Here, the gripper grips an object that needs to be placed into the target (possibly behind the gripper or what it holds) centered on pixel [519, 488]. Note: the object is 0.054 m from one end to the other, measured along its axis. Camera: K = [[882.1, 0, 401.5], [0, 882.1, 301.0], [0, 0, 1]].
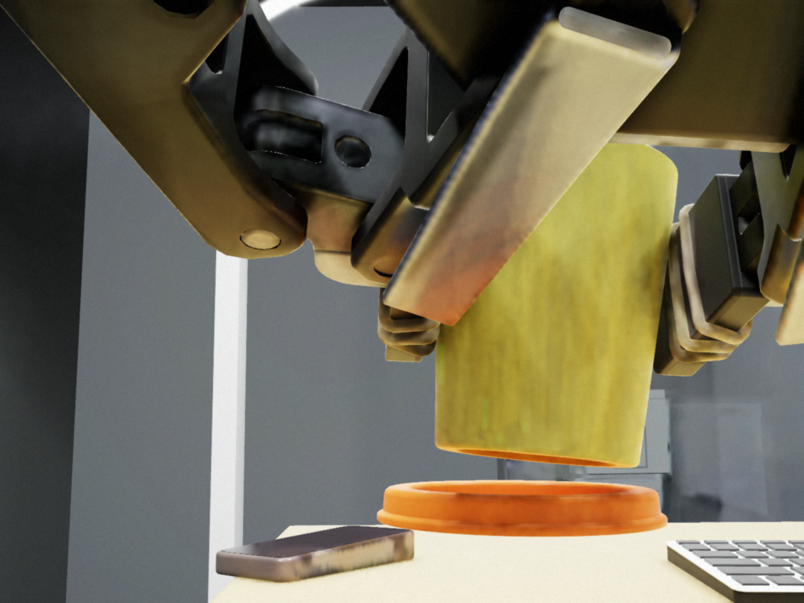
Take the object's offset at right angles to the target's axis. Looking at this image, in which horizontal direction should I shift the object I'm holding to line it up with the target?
To the left.
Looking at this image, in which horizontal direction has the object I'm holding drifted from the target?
To the right.
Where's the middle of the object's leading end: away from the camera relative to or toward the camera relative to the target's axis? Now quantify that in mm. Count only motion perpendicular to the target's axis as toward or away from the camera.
Can't tell exactly from this view: probably between 12 mm toward and 1 mm away. A closer look or another angle would help.
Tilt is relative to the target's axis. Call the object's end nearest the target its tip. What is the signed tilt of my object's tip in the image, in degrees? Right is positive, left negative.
-6°
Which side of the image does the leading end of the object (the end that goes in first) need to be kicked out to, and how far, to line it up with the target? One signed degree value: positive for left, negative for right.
-6°
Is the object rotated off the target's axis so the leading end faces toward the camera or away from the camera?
toward
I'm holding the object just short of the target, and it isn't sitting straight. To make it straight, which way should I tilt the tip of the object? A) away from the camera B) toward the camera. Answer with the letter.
A
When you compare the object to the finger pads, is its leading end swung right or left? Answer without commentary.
left
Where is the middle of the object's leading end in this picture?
(534, 458)
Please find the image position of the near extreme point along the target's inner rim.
(518, 495)
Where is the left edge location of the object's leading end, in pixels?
(434, 448)
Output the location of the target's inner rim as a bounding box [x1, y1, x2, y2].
[414, 482, 629, 495]
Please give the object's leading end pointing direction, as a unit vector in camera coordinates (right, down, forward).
[-0.10, 0.97, -0.20]
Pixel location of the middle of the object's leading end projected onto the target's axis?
(518, 457)
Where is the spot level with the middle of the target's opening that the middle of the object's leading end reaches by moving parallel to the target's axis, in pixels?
(535, 489)
